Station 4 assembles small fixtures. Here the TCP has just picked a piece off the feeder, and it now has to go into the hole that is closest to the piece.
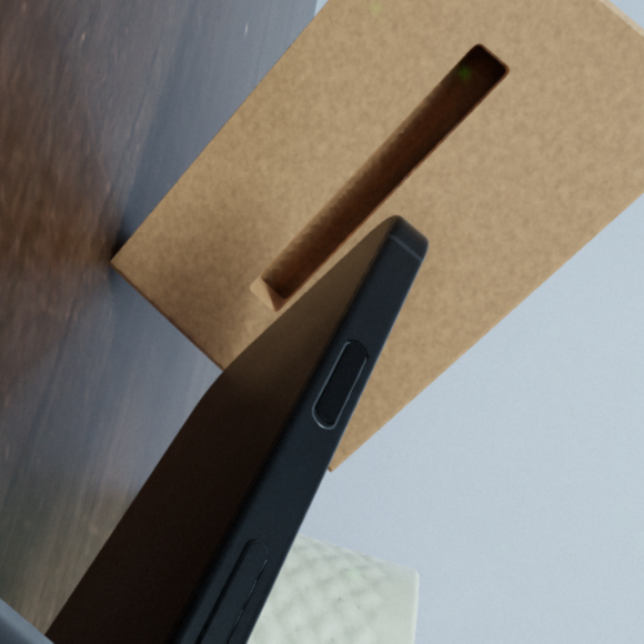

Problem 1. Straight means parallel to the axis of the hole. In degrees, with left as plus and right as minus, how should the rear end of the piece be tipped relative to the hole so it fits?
-10°
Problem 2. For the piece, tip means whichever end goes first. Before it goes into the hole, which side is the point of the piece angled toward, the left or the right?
It's angled toward the right.
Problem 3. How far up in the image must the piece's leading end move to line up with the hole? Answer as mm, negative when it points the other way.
+24
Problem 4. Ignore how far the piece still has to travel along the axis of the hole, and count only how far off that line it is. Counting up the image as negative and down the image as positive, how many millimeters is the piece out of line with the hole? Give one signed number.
+24 mm
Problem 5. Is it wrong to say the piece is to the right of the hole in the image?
Yes
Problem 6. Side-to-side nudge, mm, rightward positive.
9 mm
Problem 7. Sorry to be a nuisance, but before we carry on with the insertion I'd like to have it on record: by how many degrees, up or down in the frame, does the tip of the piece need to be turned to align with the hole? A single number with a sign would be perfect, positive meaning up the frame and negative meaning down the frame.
-21°
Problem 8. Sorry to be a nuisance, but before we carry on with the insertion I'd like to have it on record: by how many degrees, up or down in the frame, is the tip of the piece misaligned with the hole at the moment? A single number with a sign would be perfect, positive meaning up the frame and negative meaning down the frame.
+21°
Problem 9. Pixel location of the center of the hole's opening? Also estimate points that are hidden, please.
x=370, y=186
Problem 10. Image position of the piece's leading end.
x=313, y=308
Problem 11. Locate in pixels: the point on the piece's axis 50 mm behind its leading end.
x=218, y=470
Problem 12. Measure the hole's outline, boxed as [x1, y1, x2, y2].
[247, 40, 512, 313]
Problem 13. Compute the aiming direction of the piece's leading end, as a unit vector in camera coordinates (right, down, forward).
[0.47, -0.54, 0.70]
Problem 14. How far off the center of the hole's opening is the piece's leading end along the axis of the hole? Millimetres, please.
Hard to tell when looking along the axis: roughly 4 to 26 mm. A look from the side would settle it.
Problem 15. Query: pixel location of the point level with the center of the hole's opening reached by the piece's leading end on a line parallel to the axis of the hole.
x=325, y=287
